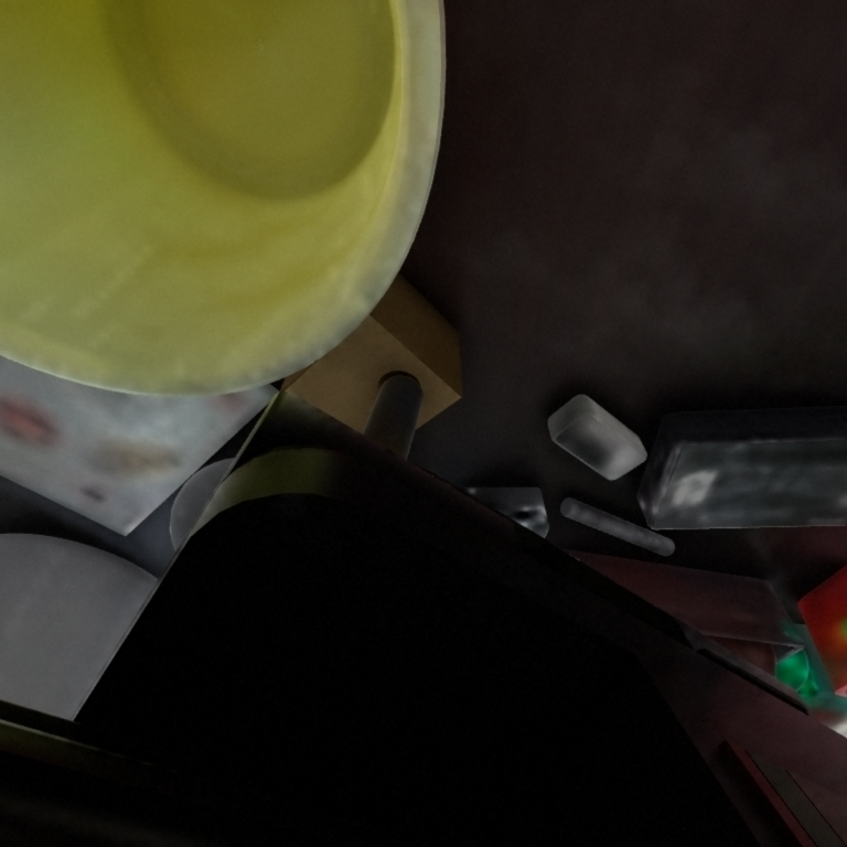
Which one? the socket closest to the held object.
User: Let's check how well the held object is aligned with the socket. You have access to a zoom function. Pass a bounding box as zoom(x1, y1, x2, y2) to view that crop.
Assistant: zoom(330, 320, 490, 480)
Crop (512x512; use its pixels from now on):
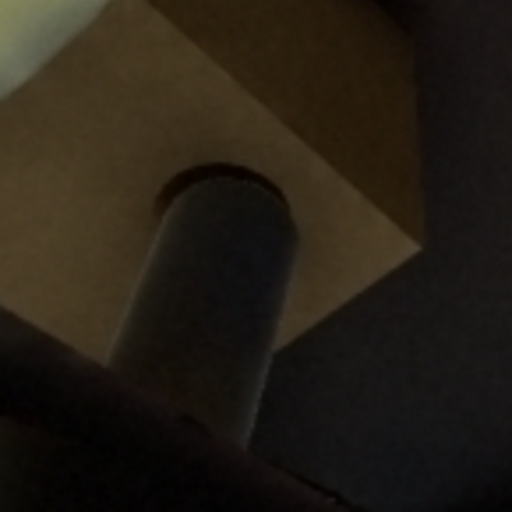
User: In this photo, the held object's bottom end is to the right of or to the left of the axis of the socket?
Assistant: right
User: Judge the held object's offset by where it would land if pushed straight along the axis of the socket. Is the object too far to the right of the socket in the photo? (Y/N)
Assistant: Y
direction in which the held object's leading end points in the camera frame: [0.16, -0.61, 0.77]
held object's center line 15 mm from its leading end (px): (198, 334)
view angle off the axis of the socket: 37 degrees
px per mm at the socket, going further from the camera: 8.2
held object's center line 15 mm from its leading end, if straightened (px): (223, 340)
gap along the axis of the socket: 7.6 mm
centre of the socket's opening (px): (222, 221)
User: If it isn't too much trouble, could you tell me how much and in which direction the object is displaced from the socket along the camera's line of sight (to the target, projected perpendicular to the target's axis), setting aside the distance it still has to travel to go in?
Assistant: 4.4 mm toward the camera
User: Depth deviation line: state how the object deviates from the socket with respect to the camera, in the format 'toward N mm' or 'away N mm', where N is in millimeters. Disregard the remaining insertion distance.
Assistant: toward 4.4 mm
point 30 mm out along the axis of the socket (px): (199, 438)
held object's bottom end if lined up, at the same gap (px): (217, 270)
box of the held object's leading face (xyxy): [165, 175, 301, 289]
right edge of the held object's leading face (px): (302, 247)
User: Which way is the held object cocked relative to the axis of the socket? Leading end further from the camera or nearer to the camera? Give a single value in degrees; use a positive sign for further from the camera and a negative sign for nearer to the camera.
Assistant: 1
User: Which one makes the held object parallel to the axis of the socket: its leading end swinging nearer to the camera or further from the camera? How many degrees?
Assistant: 1 degree nearer
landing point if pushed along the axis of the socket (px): (237, 186)
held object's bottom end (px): (233, 234)
